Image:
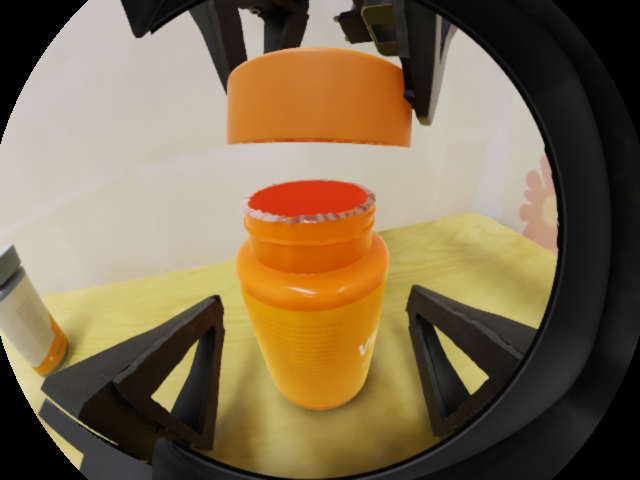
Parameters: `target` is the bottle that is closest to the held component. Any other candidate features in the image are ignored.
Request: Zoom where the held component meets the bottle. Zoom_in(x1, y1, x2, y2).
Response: zoom_in(200, 30, 490, 320)
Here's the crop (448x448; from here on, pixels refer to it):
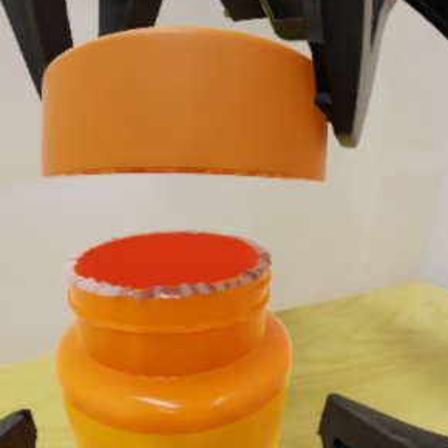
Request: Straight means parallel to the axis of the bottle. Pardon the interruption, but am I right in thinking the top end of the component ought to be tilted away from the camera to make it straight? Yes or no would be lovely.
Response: No
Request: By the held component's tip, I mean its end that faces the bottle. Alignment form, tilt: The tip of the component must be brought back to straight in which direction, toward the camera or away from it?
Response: The tip must be brought back 4° away from the camera.
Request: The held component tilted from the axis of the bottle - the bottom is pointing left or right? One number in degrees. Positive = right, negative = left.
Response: -3
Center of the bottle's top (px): (167,252)
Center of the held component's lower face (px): (183,172)
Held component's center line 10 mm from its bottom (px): (184,119)
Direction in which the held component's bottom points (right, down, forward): [-0.02, 0.91, 0.41]
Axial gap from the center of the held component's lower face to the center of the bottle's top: 15.3 mm
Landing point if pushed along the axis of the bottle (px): (186,251)
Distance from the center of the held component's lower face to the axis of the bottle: 3.5 mm
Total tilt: 5°
